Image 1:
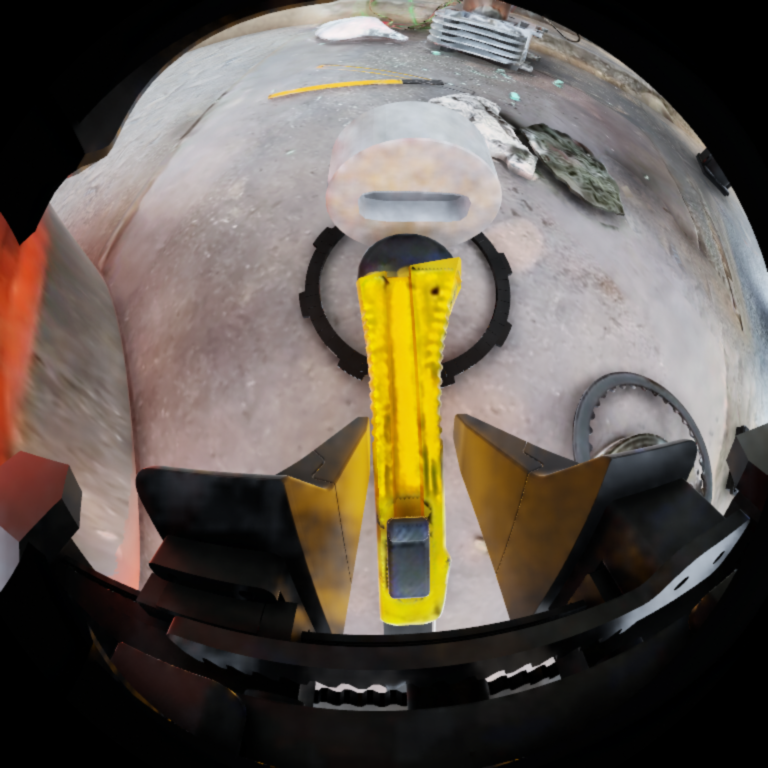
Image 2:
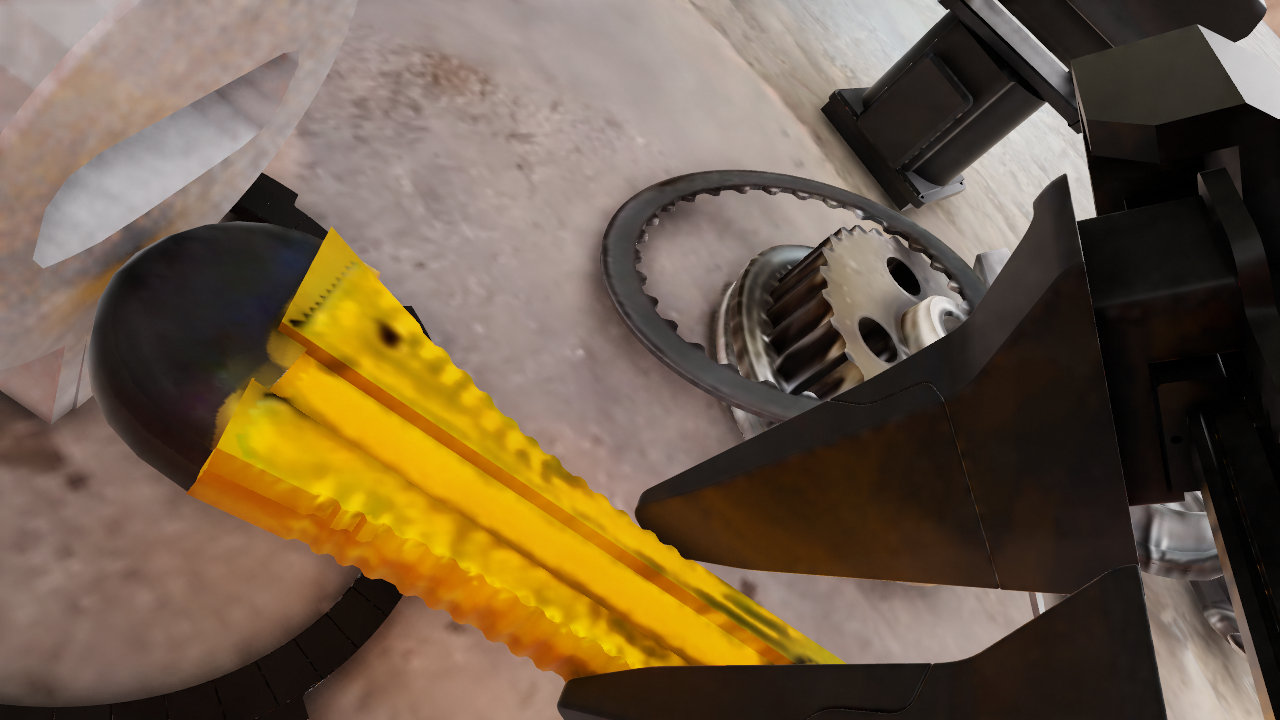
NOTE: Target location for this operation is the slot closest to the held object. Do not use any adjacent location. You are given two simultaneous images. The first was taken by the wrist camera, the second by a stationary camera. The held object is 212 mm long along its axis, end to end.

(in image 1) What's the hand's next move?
Swing the held object's tail end 4° away from the camera, pivoting on its leading end. Shift the held object 5 mm right and 20 mm toward the camera. Then guide it straight in.

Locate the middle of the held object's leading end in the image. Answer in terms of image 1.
[405, 238]

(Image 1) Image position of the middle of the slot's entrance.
[414, 207]

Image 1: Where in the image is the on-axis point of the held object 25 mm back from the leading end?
[409, 284]

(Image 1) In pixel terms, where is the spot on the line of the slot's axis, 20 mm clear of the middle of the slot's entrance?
[417, 248]

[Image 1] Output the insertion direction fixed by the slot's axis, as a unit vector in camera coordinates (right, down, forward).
[-0.01, -0.99, 0.16]

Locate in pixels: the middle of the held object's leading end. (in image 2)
[132, 266]

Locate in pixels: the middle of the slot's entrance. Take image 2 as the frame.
[181, 152]

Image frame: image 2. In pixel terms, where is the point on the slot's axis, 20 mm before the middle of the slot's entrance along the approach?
[319, 258]

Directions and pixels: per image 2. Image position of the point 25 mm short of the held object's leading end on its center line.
[295, 373]

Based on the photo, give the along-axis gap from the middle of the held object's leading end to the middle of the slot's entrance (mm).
0 mm

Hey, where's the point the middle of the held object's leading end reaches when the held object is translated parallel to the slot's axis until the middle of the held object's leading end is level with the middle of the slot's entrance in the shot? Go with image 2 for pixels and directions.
[129, 264]

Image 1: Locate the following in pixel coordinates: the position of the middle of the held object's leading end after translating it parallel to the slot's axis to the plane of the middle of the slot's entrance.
[405, 237]

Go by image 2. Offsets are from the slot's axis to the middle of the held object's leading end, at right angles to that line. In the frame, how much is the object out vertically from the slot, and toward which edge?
15 mm, toward the bottom edge
